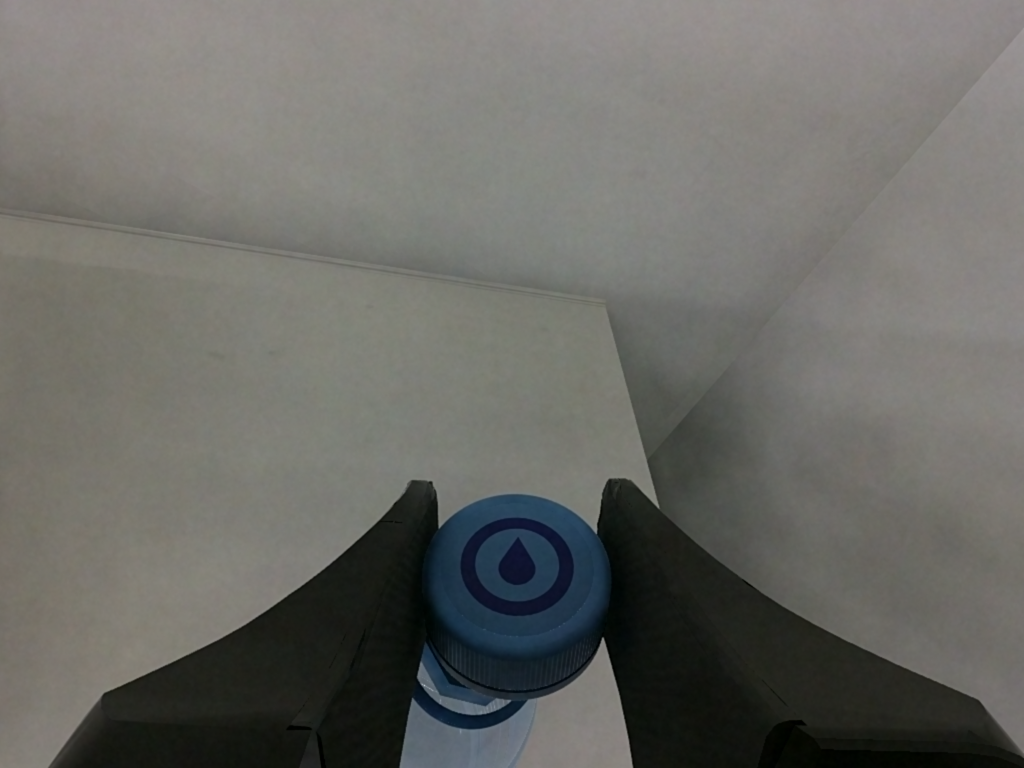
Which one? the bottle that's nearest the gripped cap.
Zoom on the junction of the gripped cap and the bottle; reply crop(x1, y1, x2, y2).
crop(330, 428, 670, 768)
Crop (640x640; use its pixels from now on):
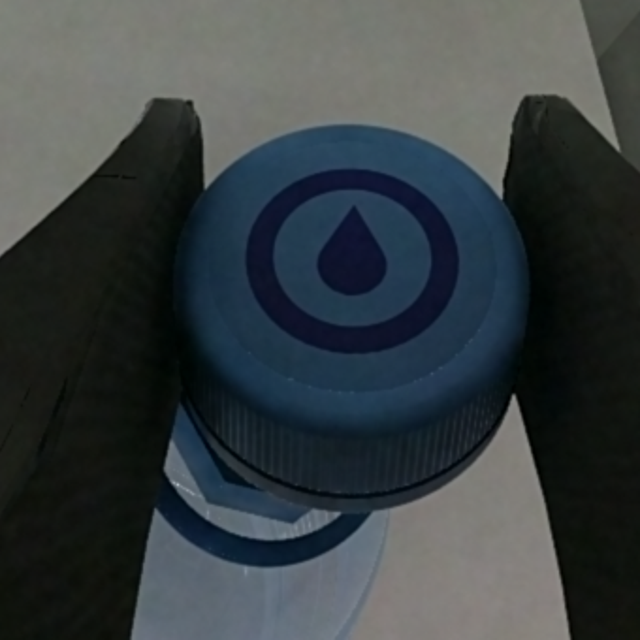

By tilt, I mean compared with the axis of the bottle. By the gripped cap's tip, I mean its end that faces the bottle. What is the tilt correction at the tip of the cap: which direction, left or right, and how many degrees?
Left, 14°

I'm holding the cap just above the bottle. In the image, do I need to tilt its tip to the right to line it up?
No

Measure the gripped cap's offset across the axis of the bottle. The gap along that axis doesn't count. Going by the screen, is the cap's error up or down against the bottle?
The error is down on the screen.

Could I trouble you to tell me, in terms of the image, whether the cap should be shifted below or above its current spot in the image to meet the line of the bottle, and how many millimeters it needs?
Above, 3.3 mm

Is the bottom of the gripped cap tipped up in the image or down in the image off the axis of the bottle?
Down

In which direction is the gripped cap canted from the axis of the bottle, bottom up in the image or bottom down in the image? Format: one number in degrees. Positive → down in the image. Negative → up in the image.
11
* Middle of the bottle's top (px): (291, 376)
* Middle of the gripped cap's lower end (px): (348, 338)
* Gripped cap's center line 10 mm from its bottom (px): (351, 276)
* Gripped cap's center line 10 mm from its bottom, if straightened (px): (380, 300)
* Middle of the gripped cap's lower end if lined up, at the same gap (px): (350, 303)
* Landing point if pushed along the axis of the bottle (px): (288, 407)
